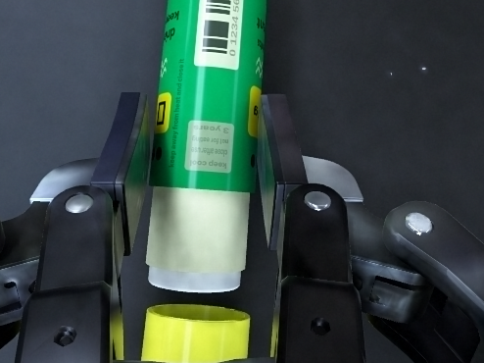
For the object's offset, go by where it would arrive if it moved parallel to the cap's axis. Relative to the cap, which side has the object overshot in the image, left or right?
Left

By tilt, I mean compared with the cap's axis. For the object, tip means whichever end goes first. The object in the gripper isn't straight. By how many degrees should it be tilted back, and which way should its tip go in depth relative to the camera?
4°, tip toward the camera

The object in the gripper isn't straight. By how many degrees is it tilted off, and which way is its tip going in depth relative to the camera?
4°, tip away from the camera

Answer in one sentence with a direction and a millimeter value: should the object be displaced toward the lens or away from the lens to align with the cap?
It should be displaced 16.8 mm away from the lens.

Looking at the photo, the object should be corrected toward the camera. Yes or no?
No

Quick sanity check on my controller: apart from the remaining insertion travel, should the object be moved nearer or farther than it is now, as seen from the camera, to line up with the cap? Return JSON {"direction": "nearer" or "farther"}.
{"direction": "farther"}
